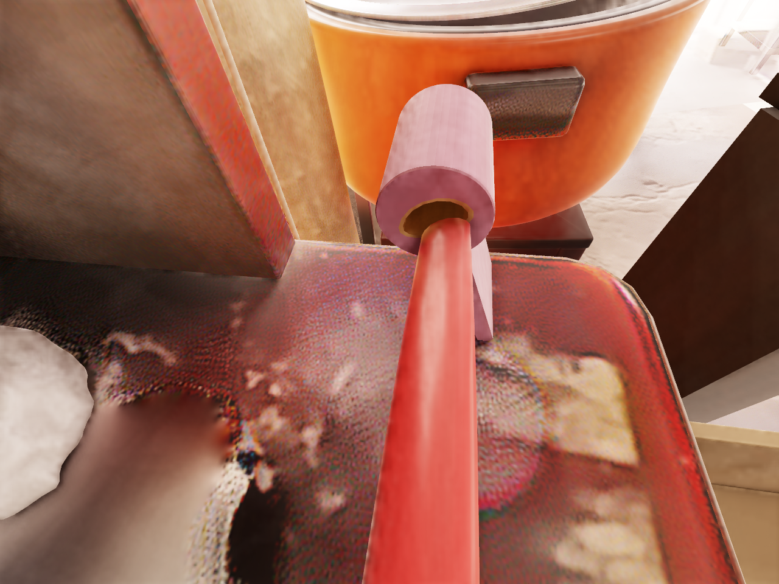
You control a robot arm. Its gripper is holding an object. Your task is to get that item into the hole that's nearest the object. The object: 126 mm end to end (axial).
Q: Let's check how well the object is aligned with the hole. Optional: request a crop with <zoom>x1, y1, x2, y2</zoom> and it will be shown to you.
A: <zoom>290, 160, 580, 450</zoom>
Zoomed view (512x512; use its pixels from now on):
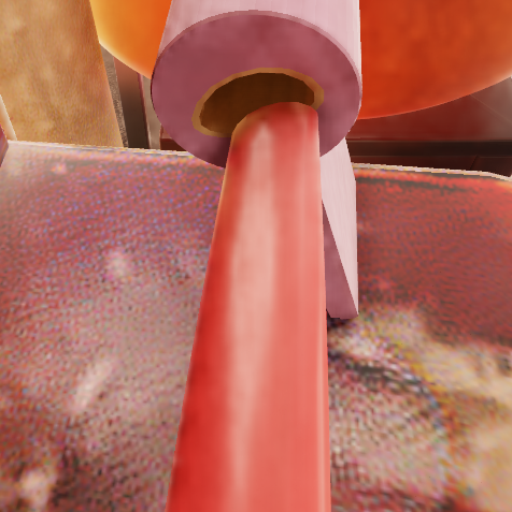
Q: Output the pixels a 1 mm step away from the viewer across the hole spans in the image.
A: 4.7
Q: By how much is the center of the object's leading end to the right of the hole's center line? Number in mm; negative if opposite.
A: 3.5
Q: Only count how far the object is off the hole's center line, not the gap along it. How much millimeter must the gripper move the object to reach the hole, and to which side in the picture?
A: 3.5 mm to the left
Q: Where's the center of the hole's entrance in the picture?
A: [252, 104]
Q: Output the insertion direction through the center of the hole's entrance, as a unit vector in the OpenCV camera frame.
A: [0.15, -0.81, 0.57]
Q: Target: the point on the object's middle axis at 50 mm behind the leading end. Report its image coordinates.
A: [249, 398]
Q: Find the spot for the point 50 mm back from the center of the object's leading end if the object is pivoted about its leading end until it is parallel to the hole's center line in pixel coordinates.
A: [245, 428]
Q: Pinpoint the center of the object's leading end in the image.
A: [272, 119]
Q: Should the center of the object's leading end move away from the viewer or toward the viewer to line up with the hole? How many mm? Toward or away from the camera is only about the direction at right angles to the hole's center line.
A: Toward, 1.2 mm
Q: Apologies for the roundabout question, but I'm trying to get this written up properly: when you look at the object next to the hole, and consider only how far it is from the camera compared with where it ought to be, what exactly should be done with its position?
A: Move it closer to the camera
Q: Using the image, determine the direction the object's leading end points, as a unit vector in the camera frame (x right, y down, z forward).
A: [0.16, -0.71, 0.69]
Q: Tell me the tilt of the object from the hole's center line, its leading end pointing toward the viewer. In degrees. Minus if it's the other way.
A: -9
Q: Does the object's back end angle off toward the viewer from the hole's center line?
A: Yes
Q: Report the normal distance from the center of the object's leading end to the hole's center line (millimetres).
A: 3.7 mm
